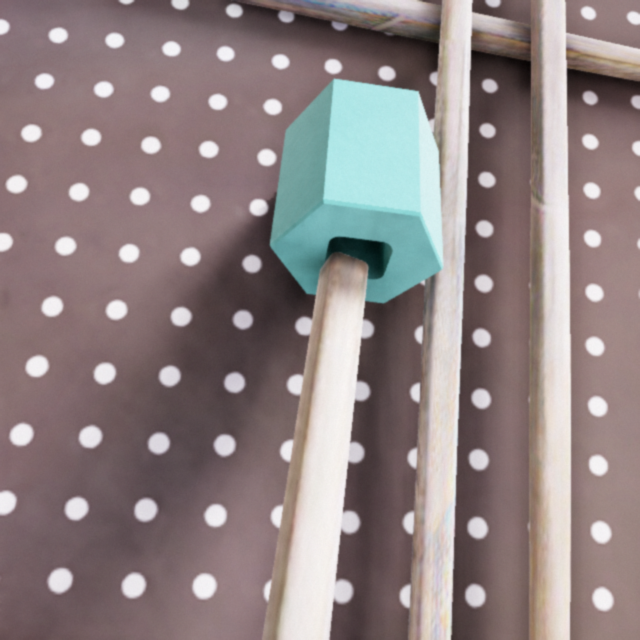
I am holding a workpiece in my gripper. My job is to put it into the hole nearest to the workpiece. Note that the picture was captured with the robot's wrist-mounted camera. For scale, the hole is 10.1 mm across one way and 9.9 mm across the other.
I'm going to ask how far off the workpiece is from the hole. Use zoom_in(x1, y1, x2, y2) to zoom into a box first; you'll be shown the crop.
zoom_in(210, 200, 490, 480)
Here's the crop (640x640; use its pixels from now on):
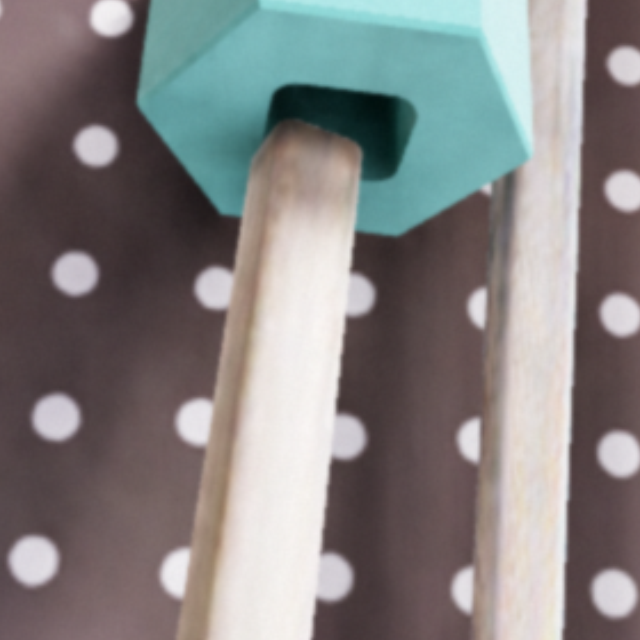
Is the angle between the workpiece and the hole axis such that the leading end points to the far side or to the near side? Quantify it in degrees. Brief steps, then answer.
Leading end at (306, 151)
30 mm back along its center line: (253, 557)
If it were straight, that would be at (281, 569)
The difference has a component of 9.1 px to the near side
At about 5.63 px/mm, that's 9.1 / 5.63 = 1.6 mm
Its tail end leans asin(1.6 / 30) = 3° that way, so its leading end points to the far side
So: Far side, 3 deg
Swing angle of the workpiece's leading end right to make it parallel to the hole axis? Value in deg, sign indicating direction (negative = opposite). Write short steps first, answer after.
Leading end at (306, 151)
30 mm back along its center line: (253, 557)
If it were straight, that would be at (281, 569)
The difference has a component of 28.1 px left
At about 17.25 px/mm, that's 28.1 / 17.25 = 1.6 mm
Its tail end leans asin(1.6 / 30) = 3° that way, so its leading end points right
So: -3
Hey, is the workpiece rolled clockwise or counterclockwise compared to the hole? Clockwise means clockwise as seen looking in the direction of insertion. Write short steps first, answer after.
Across its leading end, its midline runs from (264, 136) to (348, 166)
Matched to the hole, that would run from (261, 143) to (352, 159)
So it's rolled about 16° clockwise
So: Clockwise
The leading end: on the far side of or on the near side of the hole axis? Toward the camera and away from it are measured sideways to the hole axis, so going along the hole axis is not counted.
Far side
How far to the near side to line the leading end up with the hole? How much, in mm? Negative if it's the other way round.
+1.8
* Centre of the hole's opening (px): (336, 134)
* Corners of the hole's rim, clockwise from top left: (275, 79), (424, 99), (392, 184), (256, 167)
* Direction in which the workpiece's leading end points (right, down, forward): [0.12, -0.83, 0.55]
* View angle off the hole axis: 54 deg
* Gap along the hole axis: 0.3 mm
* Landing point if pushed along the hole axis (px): (307, 148)
